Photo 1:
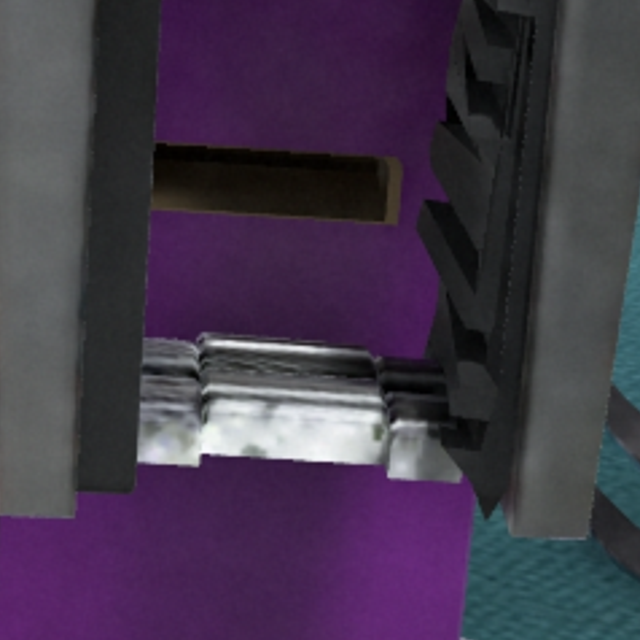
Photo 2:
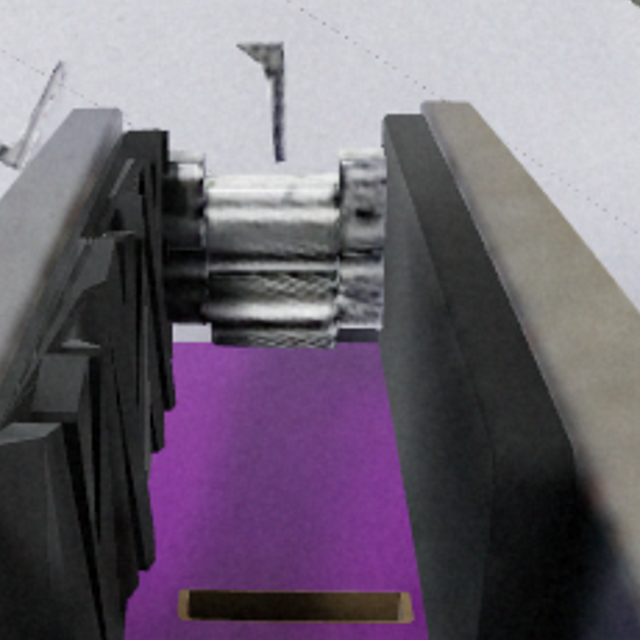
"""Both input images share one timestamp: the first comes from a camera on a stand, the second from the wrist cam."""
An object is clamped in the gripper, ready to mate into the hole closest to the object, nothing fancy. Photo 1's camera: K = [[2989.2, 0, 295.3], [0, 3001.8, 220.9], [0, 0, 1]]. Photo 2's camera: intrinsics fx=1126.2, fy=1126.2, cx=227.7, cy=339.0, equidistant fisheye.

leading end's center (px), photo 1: (280, 356)
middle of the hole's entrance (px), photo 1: (242, 181)
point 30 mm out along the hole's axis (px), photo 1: (247, 364)
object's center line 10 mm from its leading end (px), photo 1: (289, 411)
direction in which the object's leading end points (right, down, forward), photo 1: [-0.05, -0.25, 0.97]
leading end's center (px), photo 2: (274, 344)
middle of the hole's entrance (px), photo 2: (295, 606)
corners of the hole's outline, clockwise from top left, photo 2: (189, 590), (400, 592), (404, 621), (185, 619)
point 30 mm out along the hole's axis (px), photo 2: (302, 280)
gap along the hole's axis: 24.0 mm
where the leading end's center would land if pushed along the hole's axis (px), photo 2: (271, 593)
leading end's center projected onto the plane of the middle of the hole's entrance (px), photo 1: (272, 211)

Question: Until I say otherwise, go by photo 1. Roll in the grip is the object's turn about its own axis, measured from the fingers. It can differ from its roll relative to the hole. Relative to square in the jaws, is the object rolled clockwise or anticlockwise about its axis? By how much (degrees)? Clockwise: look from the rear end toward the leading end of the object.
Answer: 1.4 deg clockwise

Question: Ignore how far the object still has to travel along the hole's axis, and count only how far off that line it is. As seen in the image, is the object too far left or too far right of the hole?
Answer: Too far right

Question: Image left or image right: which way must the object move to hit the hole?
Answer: Image left

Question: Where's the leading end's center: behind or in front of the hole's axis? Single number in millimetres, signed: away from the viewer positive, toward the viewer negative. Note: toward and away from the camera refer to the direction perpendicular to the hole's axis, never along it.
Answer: 2.1

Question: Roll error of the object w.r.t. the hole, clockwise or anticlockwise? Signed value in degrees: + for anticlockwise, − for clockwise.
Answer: -0.8

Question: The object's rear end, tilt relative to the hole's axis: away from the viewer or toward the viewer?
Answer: toward

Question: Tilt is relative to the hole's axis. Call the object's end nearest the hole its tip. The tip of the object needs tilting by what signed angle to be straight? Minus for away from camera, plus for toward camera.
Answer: +5.6°

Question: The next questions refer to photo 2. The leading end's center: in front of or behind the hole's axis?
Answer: behind
